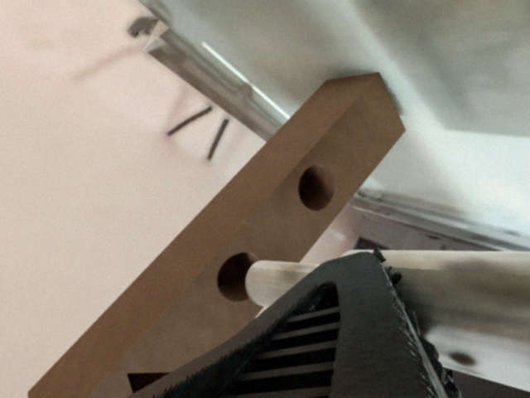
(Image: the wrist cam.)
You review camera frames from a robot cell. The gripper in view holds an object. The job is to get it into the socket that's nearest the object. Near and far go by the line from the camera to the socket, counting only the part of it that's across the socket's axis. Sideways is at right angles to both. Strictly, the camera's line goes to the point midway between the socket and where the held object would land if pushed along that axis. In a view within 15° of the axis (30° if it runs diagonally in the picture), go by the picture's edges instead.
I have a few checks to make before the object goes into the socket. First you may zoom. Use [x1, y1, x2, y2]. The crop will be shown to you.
[150, 190, 310, 350]
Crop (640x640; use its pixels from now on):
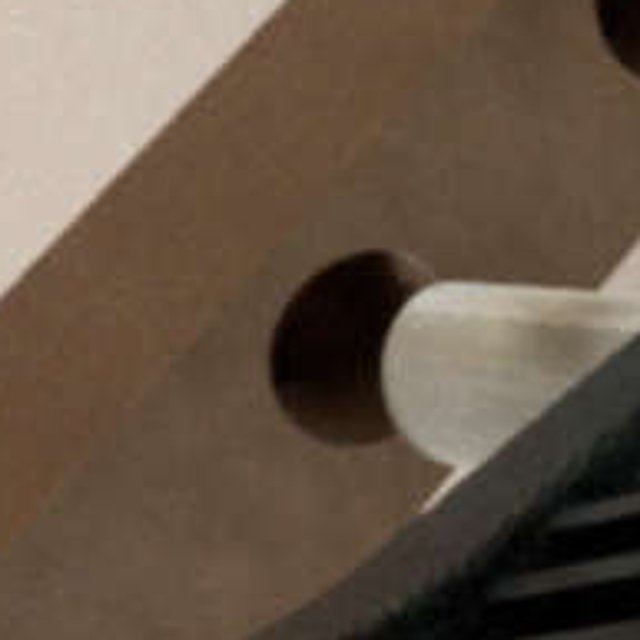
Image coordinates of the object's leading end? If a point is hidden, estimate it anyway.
[453, 372]
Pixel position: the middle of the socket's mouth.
[364, 350]
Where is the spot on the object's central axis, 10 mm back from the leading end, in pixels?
[521, 381]
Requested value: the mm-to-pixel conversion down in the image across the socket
9.4
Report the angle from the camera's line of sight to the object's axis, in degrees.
36°
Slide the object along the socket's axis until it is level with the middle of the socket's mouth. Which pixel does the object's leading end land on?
[322, 290]
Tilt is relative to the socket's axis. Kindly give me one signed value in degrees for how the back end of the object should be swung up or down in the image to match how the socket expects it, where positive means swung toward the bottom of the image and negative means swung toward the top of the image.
+14°
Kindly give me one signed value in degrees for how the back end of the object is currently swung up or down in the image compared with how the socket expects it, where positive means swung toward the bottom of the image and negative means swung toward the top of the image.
-14°
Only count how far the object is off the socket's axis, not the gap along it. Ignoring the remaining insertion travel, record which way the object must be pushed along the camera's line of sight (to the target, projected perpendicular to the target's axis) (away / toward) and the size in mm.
Away, 8.9 mm
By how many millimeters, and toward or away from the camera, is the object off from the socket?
8.9 mm toward the camera.
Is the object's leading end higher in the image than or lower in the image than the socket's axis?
Higher
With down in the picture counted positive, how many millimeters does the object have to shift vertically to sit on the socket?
2.9 mm
